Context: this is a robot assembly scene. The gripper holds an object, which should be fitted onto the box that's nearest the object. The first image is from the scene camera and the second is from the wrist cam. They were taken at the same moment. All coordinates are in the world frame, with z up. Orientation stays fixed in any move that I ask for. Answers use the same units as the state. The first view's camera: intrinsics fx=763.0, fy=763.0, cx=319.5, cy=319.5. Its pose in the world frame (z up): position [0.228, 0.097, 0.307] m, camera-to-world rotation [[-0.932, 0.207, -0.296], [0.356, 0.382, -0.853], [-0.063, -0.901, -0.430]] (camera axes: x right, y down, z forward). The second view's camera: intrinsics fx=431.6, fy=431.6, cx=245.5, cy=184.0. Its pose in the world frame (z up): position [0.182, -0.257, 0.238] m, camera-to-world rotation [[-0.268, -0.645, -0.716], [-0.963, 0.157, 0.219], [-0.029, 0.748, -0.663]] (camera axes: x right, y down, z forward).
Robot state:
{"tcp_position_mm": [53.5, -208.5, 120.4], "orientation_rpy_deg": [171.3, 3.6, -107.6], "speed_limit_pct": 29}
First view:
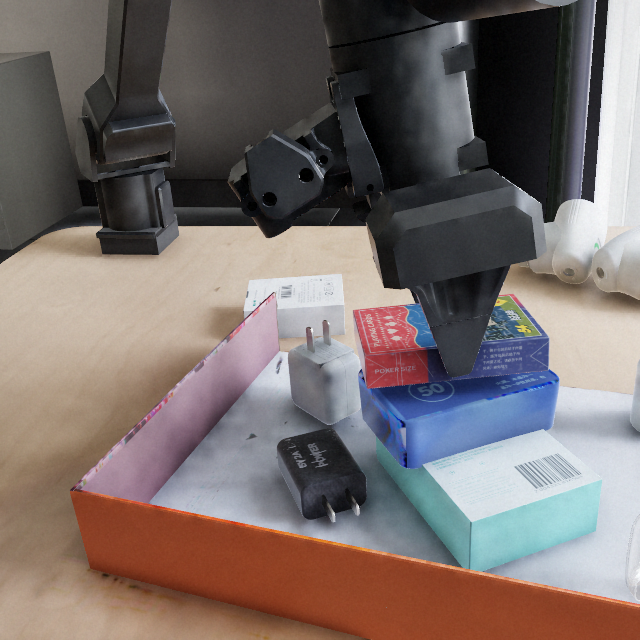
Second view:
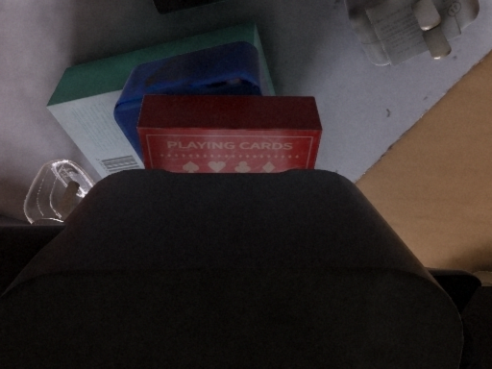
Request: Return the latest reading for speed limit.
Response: 29%
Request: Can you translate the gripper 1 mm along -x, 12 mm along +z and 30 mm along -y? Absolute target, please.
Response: [52.5, -238.5, 132.4]
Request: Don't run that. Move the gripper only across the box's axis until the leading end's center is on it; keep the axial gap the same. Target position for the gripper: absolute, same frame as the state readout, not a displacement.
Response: [51.0, -201.2, 120.4]
